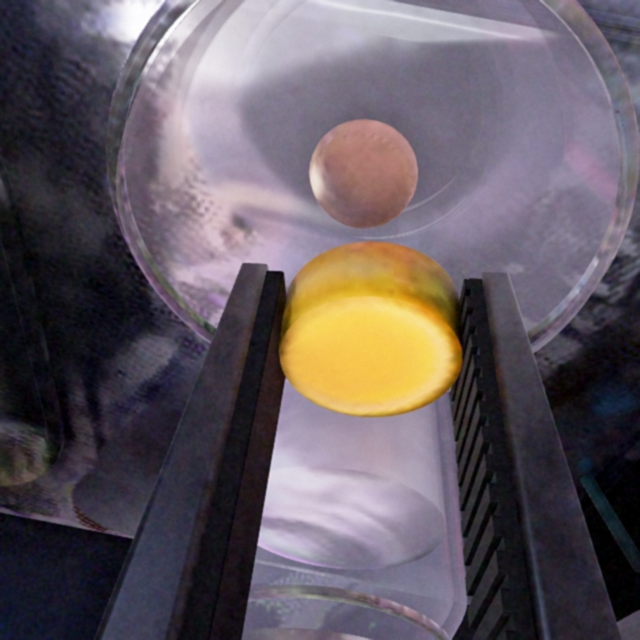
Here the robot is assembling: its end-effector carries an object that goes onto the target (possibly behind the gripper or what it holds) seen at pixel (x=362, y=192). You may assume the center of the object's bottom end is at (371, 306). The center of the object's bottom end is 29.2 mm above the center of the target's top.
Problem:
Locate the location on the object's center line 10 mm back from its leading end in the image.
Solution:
(368, 345)

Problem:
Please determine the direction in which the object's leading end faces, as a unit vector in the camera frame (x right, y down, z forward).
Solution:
[0.11, -0.69, 0.72]

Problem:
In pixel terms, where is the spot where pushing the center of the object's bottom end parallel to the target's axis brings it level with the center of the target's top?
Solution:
(377, 222)

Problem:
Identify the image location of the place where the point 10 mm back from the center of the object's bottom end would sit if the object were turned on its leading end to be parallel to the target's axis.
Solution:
(368, 344)

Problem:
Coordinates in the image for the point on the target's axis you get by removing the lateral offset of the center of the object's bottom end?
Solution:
(352, 274)

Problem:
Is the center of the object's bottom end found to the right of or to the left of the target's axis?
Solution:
Right

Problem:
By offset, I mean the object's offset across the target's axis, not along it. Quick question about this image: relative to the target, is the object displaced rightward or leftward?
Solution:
It's displaced rightward.

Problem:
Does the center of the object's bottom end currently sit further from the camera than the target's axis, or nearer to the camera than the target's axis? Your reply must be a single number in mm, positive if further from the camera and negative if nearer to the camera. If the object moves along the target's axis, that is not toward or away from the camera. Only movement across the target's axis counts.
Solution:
+7.3

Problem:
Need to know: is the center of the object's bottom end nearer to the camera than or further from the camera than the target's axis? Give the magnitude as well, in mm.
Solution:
Further, 7.3 mm

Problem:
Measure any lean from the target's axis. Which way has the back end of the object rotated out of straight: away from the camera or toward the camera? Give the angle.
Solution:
Away from the camera, 2°

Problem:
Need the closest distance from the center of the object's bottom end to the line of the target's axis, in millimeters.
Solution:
8.4 mm
